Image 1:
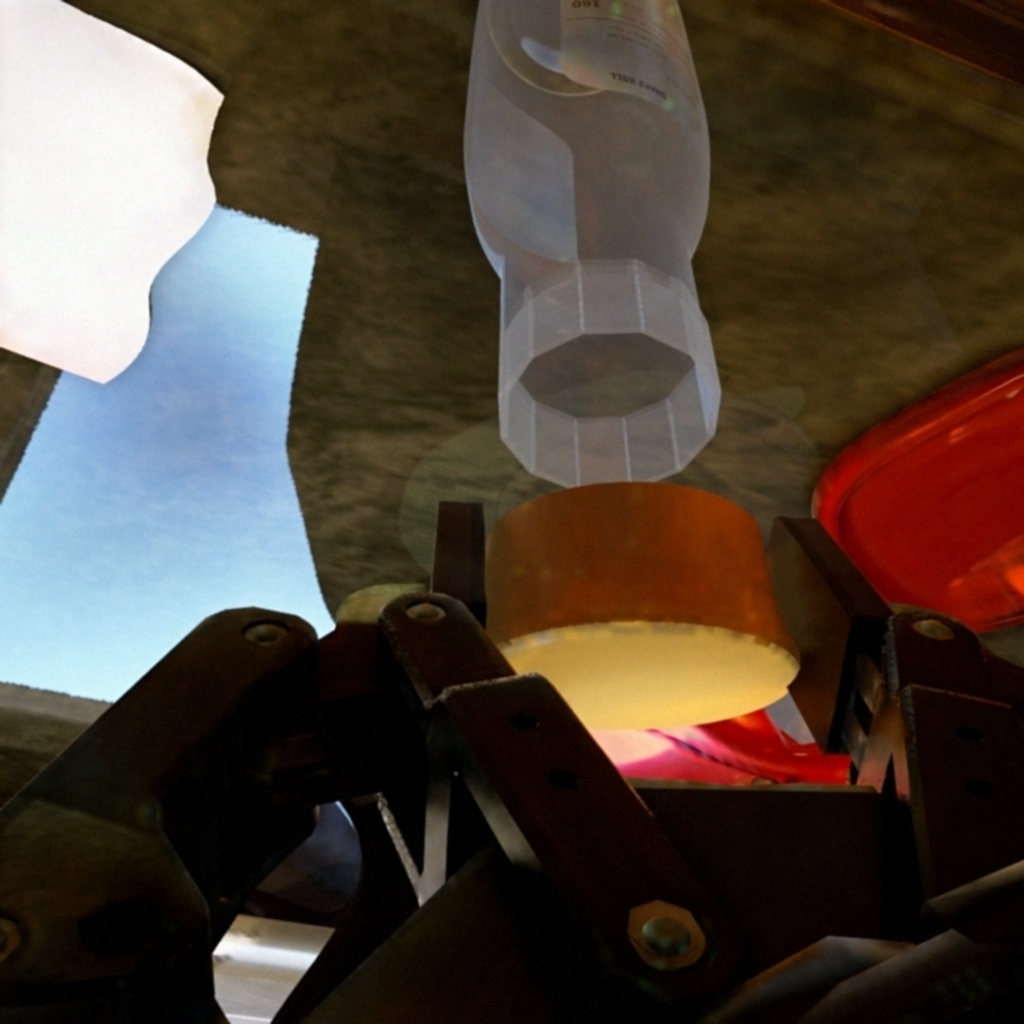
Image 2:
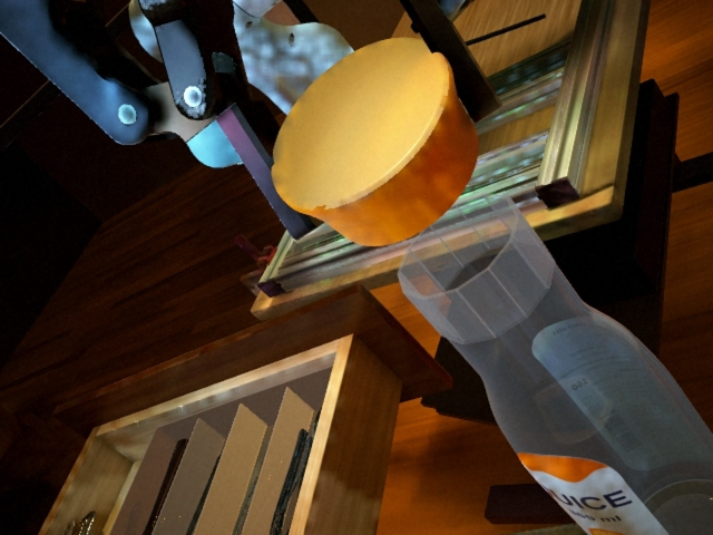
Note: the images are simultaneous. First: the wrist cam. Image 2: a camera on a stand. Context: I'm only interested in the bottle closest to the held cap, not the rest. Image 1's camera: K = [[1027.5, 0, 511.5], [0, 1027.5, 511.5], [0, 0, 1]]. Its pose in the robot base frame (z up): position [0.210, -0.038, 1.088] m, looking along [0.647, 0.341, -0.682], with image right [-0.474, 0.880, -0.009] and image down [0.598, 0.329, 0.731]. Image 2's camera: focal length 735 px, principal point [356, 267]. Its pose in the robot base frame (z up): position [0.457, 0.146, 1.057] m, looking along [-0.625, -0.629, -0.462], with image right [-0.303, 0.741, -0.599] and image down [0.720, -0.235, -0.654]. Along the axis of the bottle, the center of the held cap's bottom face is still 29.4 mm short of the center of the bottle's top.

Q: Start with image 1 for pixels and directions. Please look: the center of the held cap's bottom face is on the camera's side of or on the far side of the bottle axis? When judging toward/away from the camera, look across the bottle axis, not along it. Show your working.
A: Image 1: leading end at [622, 547], bottle at [609, 414]
Image 2: leading end at [401, 173], bottle at [456, 243]
Let g be the gap along the axis, d the offset away from image 1's camera, and s the offset to the right in image 1
s ≈ 0.4 mm
In image 1 it looks 22.1 mm out along the axis: 0.67 g + 0.75 d = 22.1
In image 2 it looks 23.3 mm out along the axis: 0.86 g - 0.52 d - 0.01 s = 23.3
Solving: g = 29.2 mm, d = 3.4 mm
Final answer: Far side
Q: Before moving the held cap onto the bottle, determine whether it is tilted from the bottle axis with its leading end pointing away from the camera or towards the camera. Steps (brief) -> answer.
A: Leading end at [622, 547]
20 mm back along its center line: [627, 662]
If it were straight, that would be at [631, 646]
The difference has a component of 19.4 px away from the camera
At about 3.75 px/mm, that's 19.4 / 3.75 = 5.2 mm
Its rear end leans asin(5.2 / 20) = 15° that way, so its leading end points towards the camera
Final answer: Towards
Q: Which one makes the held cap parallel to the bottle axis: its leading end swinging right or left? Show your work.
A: Leading end at [622, 547]
20 mm back along its center line: [627, 662]
If it were straight, that would be at [631, 646]
The difference has a component of 4.8 px left
At about 6.51 px/mm, that's 4.8 / 6.51 = 0.7 mm
Its rear end leans asin(0.7 / 20) = 2° that way, so its leading end points right
Final answer: Left
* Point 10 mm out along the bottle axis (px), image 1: [612, 452]
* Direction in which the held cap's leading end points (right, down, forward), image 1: [0.01, -0.88, 0.47]
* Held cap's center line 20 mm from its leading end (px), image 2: [359, 127]
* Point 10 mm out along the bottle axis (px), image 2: [437, 219]
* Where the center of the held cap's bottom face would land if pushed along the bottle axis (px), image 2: [460, 247]
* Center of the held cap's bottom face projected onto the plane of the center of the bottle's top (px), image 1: [612, 428]
